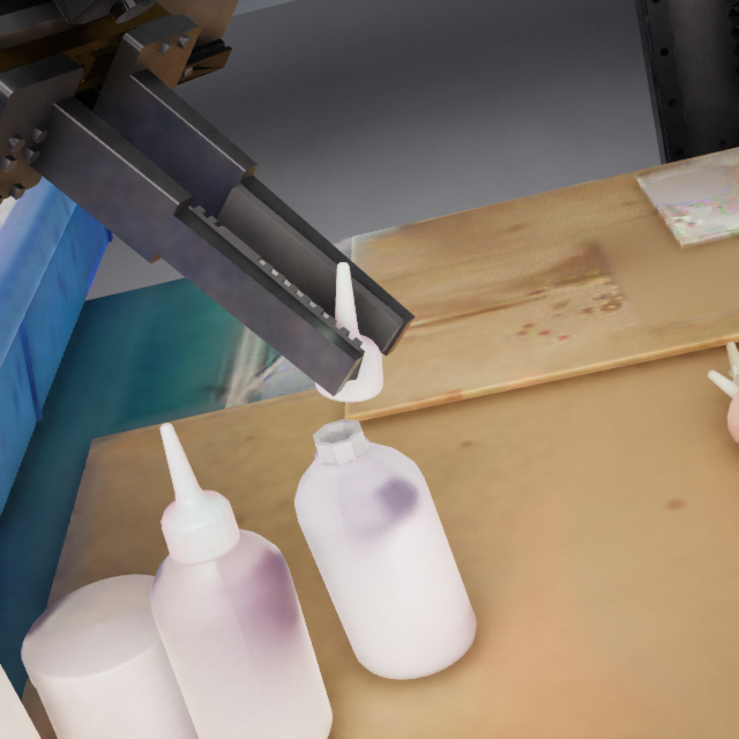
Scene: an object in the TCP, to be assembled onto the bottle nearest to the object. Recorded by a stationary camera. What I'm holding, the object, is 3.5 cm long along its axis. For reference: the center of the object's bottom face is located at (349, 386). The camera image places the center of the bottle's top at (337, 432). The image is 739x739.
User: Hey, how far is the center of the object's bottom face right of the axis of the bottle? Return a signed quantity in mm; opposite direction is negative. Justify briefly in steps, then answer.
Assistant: Leading end at (349, 386), bottle at (337, 432)
Gap along the axis ≈ 8.7 mm
Pushed straight on, it lands at (358, 417)
Its miss has a component of 24.1 px right
Scale that way ≈ 4.06 px/mm
Offset = 24.1 / 4.06 = 5.9 mm
Answer: +5.9

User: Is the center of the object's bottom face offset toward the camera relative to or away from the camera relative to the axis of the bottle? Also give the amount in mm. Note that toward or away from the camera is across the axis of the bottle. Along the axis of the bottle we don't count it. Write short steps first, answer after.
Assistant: Leading end at (349, 386), bottle at (337, 432)
Gap along the axis ≈ 8.7 mm
Pushed straight on, it lands at (358, 417)
Its miss has a component of 9.0 px away from the camera
Scale that way ≈ 1.88 px/mm
Offset = 9.0 / 1.88 = 4.8 mm
Answer: Away, 4.8 mm

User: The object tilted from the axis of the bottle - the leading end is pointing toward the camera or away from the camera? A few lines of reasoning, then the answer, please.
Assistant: If it were straight, the object would be seen about 64° from end-on
It's seen about 55° from end-on
Its top leans 64 - 55 = 9° toward the camera, so its leading end points away from the camera
Answer: Away
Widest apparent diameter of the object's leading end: 67 px
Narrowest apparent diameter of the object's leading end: 38 px
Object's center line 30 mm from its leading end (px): (345, 281)
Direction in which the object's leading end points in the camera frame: [0.03, 0.83, 0.56]
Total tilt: 14°
